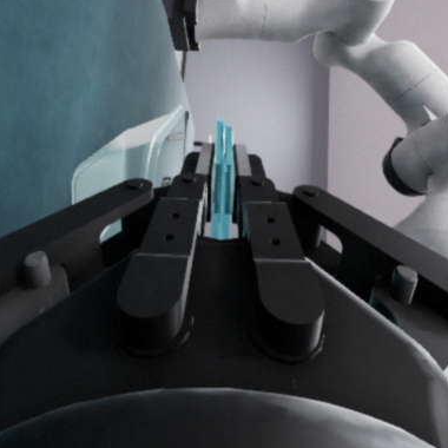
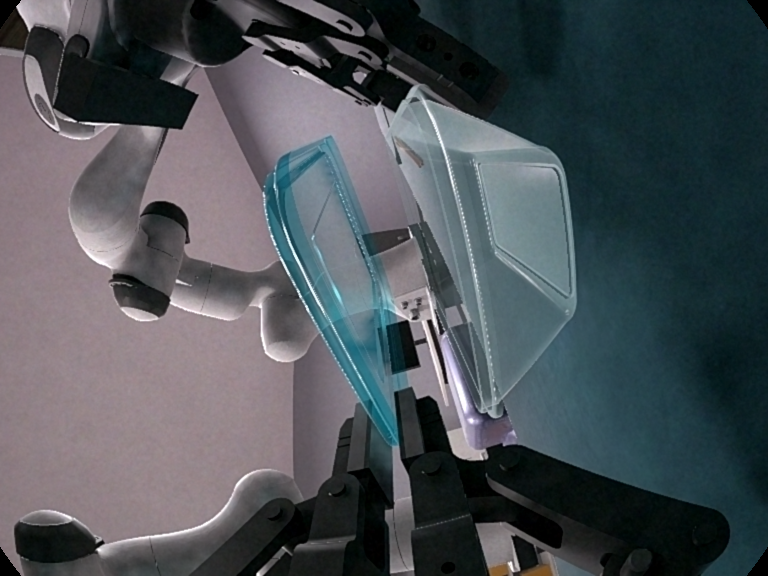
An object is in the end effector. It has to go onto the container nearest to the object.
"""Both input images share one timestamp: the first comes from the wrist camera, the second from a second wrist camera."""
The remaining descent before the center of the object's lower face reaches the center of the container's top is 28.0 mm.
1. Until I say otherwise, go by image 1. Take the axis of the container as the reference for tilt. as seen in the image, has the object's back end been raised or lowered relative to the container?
it's been raised.

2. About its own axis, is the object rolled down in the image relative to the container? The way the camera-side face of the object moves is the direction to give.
No

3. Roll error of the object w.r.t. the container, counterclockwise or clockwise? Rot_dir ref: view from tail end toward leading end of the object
Clockwise

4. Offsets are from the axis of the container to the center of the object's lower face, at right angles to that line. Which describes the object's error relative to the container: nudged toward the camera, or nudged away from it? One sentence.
It's nudged toward the camera.

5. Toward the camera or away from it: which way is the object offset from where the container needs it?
Toward

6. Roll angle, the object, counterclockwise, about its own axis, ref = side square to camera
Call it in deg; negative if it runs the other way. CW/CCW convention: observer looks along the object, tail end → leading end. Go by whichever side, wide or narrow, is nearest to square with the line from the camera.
17
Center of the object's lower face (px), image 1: (212, 198)
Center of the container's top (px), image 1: (172, 196)
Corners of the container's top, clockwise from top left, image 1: (187, 105), (180, 219), (147, 349), (154, 149)
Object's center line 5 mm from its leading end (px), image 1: (219, 198)
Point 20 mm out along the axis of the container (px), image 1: (200, 198)
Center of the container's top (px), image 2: (423, 239)
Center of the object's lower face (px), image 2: (367, 264)
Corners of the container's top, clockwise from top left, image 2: (408, 83), (487, 434), (427, 289), (384, 137)
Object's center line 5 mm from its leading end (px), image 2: (357, 268)
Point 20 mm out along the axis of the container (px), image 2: (382, 251)
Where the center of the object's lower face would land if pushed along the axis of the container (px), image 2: (426, 247)
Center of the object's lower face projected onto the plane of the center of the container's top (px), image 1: (171, 195)
